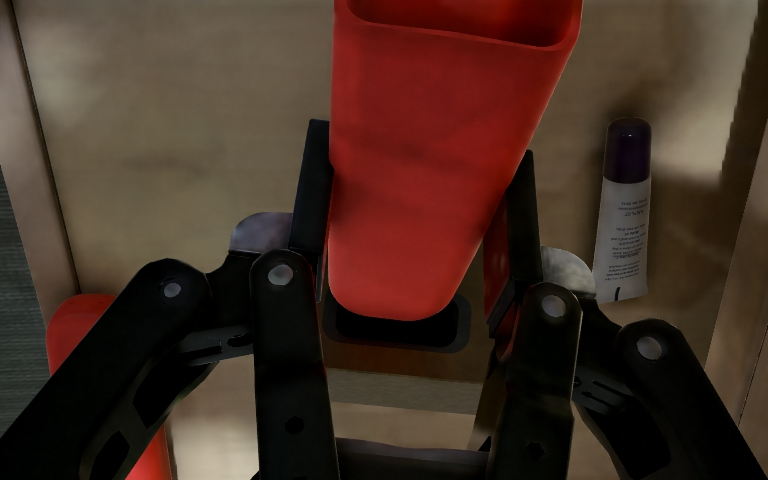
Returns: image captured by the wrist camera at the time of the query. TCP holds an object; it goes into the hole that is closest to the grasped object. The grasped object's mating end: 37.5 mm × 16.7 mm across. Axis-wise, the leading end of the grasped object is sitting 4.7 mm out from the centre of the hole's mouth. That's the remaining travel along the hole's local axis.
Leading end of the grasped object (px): (386, 300)
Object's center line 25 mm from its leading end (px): (397, 256)
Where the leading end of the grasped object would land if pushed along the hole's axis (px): (384, 307)
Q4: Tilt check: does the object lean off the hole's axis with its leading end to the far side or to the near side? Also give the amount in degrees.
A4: 0.0°
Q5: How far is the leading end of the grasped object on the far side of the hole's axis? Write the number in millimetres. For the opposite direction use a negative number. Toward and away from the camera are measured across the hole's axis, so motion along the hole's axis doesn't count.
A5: 2.0
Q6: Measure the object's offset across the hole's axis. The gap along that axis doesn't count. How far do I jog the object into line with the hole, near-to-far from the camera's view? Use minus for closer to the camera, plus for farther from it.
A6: -2.0 mm
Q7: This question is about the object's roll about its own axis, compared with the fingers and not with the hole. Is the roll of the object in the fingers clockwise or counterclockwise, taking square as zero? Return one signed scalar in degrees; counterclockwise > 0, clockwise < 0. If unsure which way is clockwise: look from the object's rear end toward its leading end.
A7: -0.4
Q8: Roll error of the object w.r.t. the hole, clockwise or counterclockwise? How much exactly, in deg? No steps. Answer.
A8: 1.1° clockwise
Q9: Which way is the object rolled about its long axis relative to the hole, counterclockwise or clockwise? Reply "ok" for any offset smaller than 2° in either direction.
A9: ok
